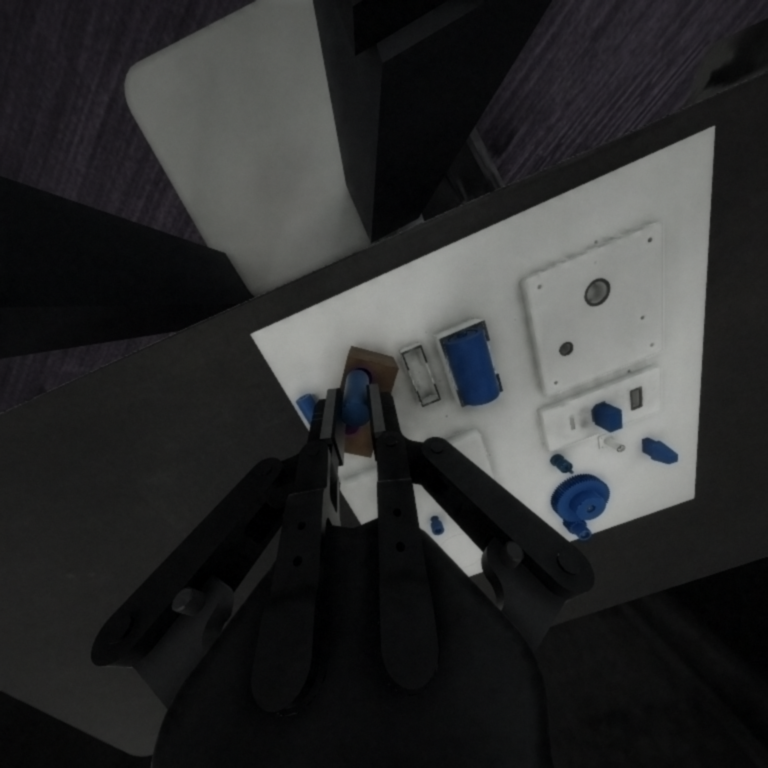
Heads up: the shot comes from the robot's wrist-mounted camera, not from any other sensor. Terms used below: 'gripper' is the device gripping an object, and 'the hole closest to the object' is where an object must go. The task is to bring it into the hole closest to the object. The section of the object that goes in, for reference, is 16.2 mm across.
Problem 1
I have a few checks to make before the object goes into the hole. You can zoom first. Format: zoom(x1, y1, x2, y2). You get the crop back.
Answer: zoom(300, 350, 400, 450)
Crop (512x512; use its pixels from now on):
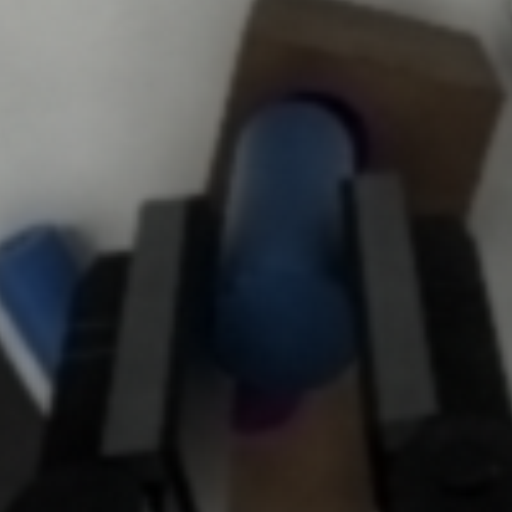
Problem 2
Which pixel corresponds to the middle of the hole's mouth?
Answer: [312, 148]
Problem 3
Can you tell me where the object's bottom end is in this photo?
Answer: [295, 152]
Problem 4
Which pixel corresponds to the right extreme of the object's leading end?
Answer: [351, 157]
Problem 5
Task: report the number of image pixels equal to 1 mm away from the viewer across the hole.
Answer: 6.6
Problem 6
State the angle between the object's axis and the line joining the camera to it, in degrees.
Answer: 23°
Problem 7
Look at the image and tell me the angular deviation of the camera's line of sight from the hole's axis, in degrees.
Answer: 18°
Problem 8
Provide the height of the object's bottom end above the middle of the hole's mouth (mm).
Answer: 4.2 mm
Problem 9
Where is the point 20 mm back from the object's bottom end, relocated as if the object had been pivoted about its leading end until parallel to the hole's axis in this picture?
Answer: [289, 201]
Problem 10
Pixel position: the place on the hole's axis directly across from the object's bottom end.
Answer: [311, 157]
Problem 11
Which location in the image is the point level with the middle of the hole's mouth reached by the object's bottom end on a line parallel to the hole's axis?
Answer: [296, 143]
